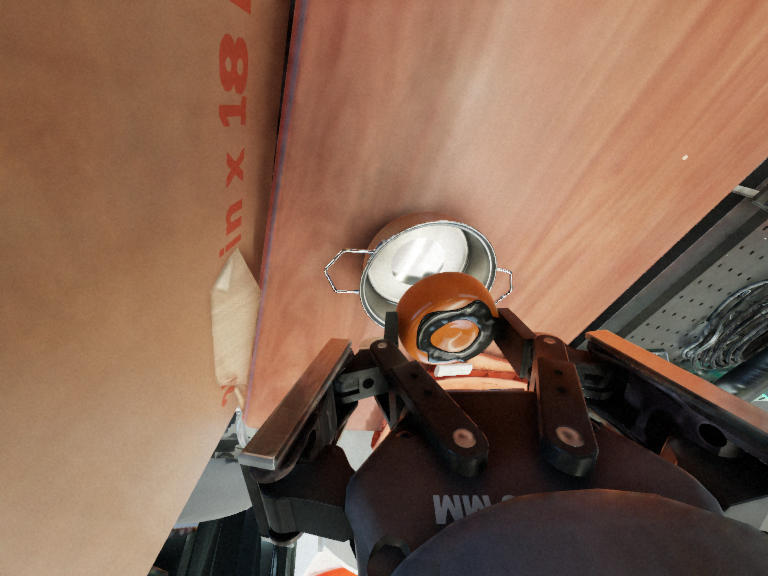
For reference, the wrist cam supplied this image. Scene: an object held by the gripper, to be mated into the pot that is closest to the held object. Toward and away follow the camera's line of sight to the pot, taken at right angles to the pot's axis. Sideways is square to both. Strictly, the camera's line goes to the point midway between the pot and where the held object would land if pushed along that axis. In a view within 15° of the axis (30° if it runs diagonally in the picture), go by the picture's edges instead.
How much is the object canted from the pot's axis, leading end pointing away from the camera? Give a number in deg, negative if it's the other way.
1

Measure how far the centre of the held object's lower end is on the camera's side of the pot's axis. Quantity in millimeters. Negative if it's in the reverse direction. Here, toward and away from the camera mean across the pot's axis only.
0.2

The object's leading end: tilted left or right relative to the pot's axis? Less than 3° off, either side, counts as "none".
none
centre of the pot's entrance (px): (429, 286)
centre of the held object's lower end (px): (439, 307)
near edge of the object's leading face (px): (424, 275)
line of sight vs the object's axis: 46°
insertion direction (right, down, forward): [-0.15, -0.60, 0.78]
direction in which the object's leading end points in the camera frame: [-0.15, -0.60, 0.79]
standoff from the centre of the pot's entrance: 22.6 mm
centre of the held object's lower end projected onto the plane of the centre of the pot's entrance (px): (429, 286)
